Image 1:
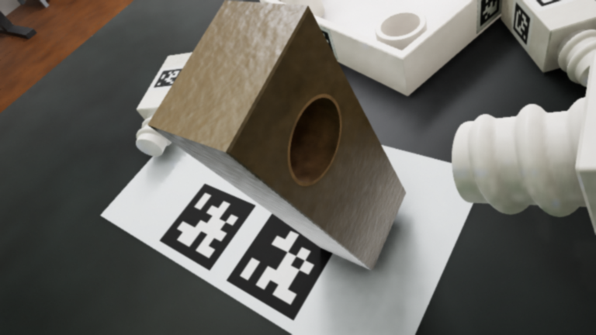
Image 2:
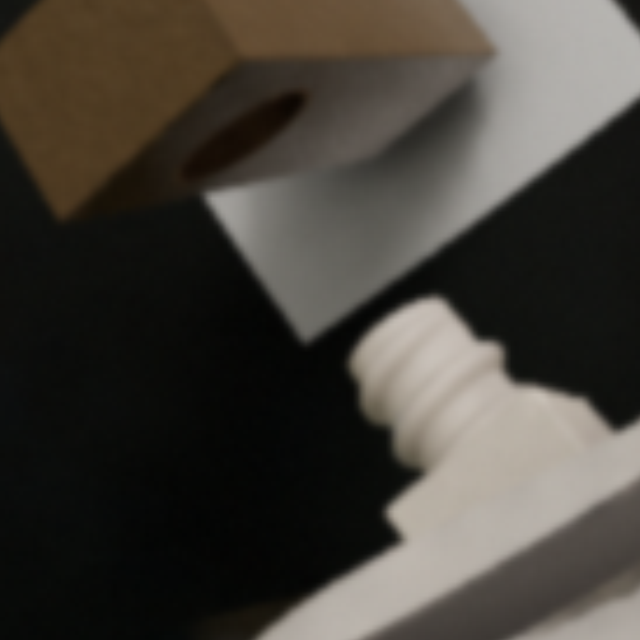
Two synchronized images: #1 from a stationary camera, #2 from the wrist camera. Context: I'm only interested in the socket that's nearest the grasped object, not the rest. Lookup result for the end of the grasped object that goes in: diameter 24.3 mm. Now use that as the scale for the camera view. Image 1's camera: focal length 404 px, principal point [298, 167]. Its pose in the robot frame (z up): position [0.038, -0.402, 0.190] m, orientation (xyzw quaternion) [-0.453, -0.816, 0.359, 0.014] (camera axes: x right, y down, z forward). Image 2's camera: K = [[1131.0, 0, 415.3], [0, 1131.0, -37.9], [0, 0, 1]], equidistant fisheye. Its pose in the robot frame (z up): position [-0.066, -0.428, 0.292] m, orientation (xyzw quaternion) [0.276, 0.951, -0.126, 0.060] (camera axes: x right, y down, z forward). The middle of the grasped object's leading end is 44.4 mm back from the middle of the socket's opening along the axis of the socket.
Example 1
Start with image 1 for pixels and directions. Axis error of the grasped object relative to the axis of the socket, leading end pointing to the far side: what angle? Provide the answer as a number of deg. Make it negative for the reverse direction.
13
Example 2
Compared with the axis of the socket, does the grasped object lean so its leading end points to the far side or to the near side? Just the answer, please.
far side
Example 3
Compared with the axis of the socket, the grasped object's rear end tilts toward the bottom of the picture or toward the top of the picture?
up
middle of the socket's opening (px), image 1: [316, 141]
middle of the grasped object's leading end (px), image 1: [468, 162]
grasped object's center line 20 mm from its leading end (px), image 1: [565, 158]
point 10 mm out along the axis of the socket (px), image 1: [344, 148]
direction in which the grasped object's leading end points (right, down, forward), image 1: [-0.71, 0.03, 0.71]
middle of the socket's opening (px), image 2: [243, 137]
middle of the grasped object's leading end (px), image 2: [397, 336]
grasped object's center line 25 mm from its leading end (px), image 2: [487, 450]
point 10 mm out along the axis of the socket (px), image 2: [274, 183]
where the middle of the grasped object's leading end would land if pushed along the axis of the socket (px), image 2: [249, 125]
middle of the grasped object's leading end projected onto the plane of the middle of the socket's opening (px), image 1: [318, 124]
